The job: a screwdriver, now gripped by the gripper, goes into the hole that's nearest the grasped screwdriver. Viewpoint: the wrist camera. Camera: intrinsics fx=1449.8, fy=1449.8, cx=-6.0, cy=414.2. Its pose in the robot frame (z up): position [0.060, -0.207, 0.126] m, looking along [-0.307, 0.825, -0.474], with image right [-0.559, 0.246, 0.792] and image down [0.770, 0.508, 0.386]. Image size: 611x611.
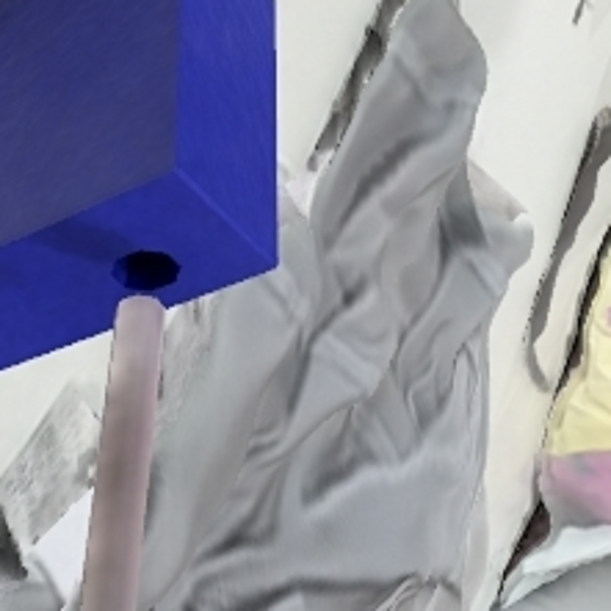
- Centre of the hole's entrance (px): (145, 271)
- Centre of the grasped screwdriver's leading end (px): (140, 310)
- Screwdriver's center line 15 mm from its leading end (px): (123, 441)
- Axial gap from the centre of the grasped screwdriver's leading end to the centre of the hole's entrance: 0.6 cm
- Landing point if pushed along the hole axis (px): (143, 256)
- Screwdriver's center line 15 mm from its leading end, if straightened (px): (134, 449)
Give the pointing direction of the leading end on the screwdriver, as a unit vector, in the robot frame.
[-0.89, 0.09, -0.45]
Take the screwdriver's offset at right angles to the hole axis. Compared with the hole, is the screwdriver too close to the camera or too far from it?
Too close
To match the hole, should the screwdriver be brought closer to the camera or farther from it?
Farther
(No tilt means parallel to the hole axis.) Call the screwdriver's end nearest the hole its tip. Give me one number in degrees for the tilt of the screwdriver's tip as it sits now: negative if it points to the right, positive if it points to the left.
-4°
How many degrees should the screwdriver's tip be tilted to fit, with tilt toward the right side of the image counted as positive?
-4°
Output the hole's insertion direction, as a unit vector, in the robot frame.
[-0.87, 0.00, -0.50]
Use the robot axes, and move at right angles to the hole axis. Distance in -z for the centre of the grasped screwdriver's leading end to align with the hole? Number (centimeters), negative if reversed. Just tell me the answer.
0.0
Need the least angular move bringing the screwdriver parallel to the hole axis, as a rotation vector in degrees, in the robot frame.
[-3, -3, 5]
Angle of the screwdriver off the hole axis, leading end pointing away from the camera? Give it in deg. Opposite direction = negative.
5
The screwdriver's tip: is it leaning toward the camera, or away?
away
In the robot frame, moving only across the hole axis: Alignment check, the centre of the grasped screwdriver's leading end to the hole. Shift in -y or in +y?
+y
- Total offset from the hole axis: 0.2 cm
